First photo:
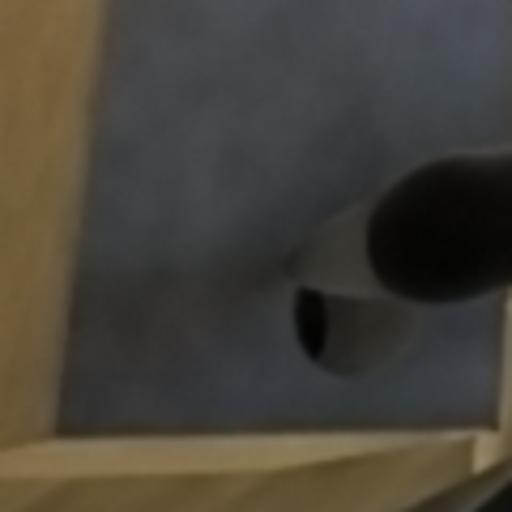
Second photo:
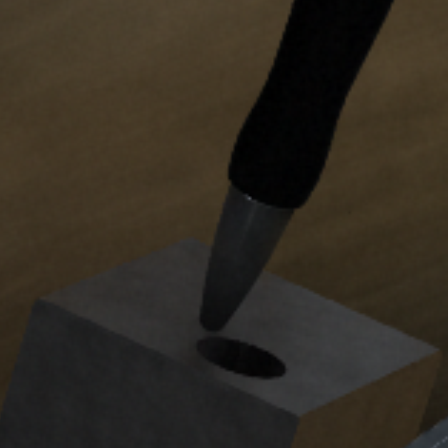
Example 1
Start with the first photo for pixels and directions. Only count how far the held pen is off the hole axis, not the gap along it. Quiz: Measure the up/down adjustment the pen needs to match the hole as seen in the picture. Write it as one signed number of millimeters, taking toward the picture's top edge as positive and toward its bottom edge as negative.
-4.0 mm

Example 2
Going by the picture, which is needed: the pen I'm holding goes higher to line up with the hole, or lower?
lower

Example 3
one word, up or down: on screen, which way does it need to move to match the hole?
down

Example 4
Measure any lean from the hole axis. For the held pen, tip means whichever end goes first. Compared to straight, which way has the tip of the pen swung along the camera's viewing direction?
Toward the camera

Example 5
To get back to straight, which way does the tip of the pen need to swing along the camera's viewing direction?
Away from the camera

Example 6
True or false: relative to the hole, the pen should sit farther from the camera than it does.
True

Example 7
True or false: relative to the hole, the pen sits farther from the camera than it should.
False
